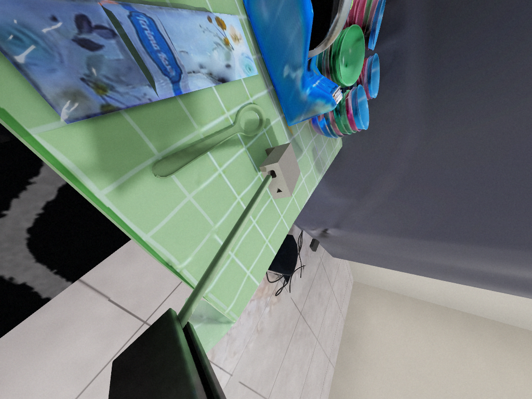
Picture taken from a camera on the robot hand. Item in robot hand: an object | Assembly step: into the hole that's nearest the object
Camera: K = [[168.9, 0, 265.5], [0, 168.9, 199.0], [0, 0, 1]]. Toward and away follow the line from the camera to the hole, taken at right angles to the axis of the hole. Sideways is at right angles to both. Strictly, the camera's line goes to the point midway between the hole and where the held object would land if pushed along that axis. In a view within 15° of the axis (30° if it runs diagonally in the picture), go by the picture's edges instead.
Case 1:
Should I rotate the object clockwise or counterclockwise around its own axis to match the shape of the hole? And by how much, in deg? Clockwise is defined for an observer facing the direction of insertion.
Can't tell exactly from this view: probably between 7° clockwise and 38° counterclockwise. I'd look again from closer, or from another side.
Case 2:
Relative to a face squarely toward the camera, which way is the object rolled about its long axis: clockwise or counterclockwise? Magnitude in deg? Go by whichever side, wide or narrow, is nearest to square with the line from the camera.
Unclear from this view: somewhere between 0° and 45° counterclockwise. A closer look or another angle would help.
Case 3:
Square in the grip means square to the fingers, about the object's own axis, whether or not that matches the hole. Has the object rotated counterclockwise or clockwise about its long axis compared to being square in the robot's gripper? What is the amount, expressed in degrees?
Hard to tell from this view: probably between 36° clockwise and 9° counterclockwise. A closer look or another angle would help.
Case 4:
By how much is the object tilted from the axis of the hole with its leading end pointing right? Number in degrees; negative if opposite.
-1
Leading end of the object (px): (269, 177)
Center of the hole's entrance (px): (272, 174)
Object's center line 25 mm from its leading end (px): (261, 190)
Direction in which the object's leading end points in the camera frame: [0.31, -0.58, 0.75]
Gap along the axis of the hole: 7.8 mm
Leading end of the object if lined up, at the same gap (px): (269, 177)
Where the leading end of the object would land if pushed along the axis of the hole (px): (271, 173)
